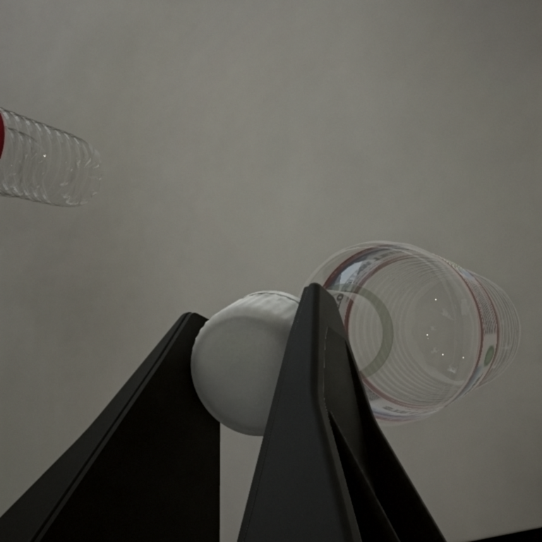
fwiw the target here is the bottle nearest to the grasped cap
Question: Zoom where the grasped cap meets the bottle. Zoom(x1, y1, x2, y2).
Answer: zoom(210, 210, 500, 500)
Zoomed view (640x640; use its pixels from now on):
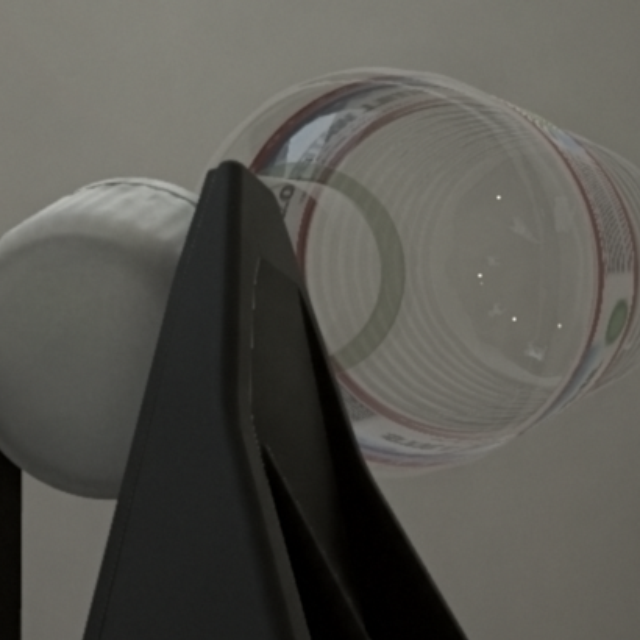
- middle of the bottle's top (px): (296, 270)
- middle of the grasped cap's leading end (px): (138, 314)
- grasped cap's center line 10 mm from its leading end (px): (105, 344)
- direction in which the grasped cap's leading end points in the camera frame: [0.32, -0.16, 0.93]
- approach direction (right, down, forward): [0.50, 0.08, 0.86]
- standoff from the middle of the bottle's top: 0.0473 m
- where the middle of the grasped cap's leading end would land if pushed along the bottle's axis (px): (311, 299)
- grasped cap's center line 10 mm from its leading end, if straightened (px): (87, 318)
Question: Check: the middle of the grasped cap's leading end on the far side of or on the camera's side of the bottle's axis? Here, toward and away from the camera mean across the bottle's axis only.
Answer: camera's side
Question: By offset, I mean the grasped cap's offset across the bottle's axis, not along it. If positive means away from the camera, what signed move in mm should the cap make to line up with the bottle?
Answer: +2.0 mm
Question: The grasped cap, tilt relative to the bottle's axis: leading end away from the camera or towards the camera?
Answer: away
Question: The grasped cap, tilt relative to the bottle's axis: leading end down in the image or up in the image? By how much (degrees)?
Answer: up, 15°
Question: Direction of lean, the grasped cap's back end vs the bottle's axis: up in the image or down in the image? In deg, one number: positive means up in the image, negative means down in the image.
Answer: -15
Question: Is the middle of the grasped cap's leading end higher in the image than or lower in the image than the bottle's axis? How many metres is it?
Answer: lower, 0.0041 m
